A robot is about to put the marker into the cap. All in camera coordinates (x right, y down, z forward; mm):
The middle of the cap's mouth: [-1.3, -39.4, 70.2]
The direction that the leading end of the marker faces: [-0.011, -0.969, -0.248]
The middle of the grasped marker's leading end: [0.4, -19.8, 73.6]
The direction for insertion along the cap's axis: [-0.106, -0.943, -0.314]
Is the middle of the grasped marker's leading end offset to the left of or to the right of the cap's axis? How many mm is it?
0.4 mm left

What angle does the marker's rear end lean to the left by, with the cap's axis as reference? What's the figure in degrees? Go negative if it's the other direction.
5

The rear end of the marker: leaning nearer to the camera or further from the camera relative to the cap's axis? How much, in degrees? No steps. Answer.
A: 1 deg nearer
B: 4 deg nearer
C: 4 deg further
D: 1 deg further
B

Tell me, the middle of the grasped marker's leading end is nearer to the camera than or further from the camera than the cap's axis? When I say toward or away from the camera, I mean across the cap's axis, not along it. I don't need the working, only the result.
Nearer
